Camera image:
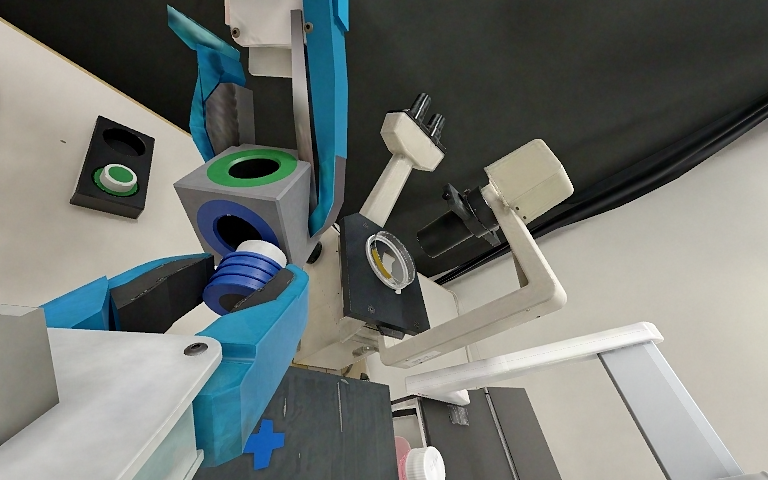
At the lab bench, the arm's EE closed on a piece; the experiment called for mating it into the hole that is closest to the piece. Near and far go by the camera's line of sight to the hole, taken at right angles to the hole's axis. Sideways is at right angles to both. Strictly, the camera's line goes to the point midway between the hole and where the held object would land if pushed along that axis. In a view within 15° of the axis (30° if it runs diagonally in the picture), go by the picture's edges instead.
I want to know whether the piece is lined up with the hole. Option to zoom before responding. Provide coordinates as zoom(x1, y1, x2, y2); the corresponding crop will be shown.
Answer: zoom(170, 170, 340, 340)
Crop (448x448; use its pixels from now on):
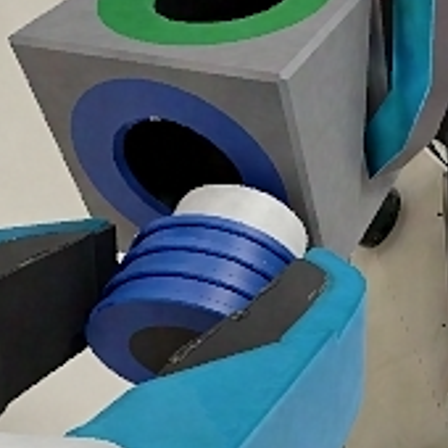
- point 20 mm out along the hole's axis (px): (131, 228)
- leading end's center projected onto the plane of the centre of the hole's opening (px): (252, 215)
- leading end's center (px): (244, 226)
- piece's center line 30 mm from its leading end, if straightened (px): (176, 313)
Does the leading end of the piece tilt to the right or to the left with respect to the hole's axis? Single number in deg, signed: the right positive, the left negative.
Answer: -10
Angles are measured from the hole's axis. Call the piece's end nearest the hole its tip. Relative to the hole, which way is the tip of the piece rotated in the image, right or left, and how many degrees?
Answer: Left, 10 degrees
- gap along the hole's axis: 4.1 mm
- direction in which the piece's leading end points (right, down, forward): [0.04, -0.70, 0.71]
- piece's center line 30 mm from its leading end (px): (200, 323)
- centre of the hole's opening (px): (180, 176)
